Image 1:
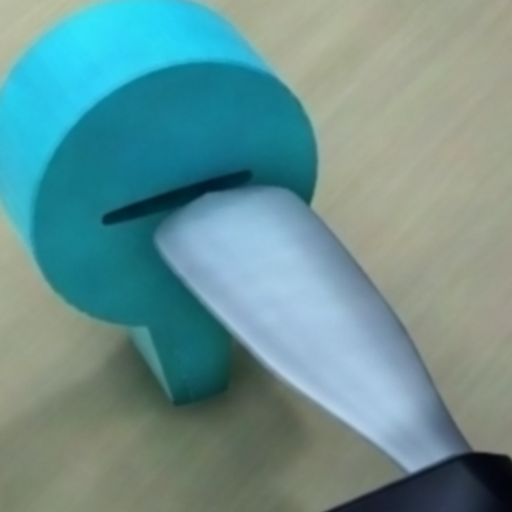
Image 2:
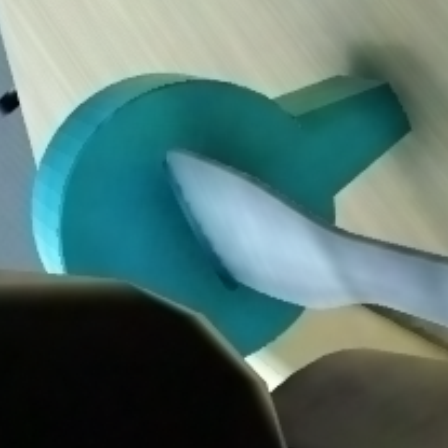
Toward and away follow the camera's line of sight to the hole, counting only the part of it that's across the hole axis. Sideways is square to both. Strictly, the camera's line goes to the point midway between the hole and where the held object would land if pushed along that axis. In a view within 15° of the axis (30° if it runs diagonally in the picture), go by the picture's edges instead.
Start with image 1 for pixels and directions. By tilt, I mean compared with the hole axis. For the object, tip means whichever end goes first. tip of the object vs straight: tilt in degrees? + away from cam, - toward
-3°
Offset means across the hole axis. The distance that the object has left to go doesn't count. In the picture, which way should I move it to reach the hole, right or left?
left
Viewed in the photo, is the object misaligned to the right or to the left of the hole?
Right
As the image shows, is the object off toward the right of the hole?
Yes
